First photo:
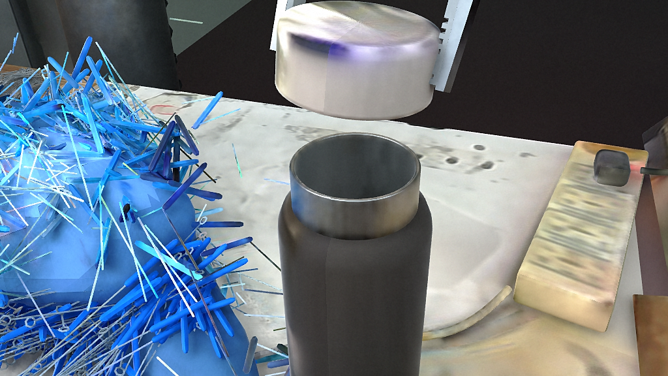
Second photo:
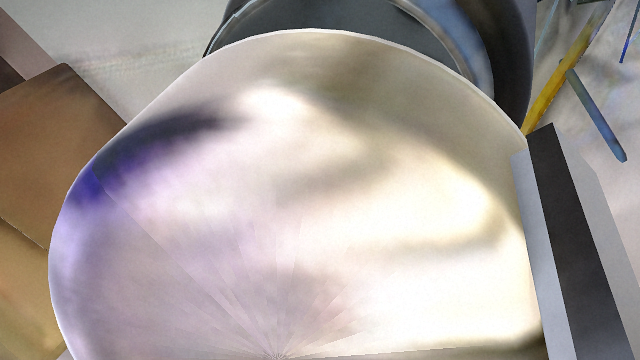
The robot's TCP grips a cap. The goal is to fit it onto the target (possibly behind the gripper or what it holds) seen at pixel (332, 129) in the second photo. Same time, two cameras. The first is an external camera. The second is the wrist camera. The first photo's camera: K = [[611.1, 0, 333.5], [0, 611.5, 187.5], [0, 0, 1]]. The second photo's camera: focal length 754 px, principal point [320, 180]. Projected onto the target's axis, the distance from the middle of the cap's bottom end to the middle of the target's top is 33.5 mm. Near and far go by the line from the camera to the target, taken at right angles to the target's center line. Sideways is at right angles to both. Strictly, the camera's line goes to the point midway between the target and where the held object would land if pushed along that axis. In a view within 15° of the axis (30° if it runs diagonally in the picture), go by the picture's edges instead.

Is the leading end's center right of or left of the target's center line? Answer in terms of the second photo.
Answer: right

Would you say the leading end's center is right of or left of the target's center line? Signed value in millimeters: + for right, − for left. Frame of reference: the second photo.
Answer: 10

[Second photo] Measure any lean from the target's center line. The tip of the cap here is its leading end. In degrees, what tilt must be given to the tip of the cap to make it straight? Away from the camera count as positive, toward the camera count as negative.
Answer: +5.6°
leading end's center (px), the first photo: [354, 85]
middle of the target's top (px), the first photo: [354, 162]
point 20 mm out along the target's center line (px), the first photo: [355, 123]
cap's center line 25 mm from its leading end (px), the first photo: [359, 28]
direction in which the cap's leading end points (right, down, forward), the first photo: [-0.08, 0.84, 0.54]
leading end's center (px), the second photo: [334, 237]
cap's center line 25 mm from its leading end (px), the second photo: [283, 346]
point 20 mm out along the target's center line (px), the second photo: [304, 171]
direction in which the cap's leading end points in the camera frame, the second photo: [0.28, -0.51, 0.82]
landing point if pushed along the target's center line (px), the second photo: [376, 153]
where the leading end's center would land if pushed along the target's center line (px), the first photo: [353, 151]

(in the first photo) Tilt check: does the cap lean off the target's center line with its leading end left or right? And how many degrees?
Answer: left, 5.5°
